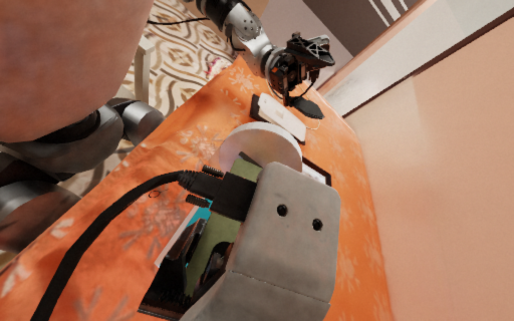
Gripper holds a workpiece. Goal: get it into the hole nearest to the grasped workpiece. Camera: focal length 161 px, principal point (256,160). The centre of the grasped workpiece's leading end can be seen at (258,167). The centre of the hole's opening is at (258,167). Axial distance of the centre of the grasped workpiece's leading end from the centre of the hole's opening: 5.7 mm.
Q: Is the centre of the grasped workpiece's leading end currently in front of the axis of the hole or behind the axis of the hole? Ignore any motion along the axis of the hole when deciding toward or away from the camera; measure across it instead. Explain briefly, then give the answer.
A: Leading end at (258,167), hole at (258,167)
Gap along the axis ≈ 5.7 mm
Pushed straight in, it lands at (259,165)
Its miss has a component of 1.9 px toward the viewer
Scale that way ≈ 0.5 px/mm
Offset = 1.9 / 0.5 = 3.8 mm
Answer: in front

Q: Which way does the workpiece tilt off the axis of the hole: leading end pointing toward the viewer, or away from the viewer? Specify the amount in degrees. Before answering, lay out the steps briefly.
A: Leading end at (258,167)
20 mm back along its center line: (255,178)
If it were straight, that would be at (255,177)
The difference has a component of 1.9 px away from the viewer
At about 0.51 px/mm, that's 1.9 / 0.51 = 3.7 mm
Its rear end leans asin(3.7 / 20) = 11° that way, so its leading end points toward the viewer
Answer: toward, 11°

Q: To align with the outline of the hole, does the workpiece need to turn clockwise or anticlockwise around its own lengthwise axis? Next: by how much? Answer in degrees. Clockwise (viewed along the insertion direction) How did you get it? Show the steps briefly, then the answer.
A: Across its leading end, its midline runs from (238,158) to (278,177)
Matched to the hole, that would run from (240,155) to (274,179)
So it's rolled about 15° anticlockwise
Answer: clockwise, 15°
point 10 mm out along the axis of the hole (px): (257,171)
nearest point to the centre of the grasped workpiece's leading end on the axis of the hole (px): (258,169)
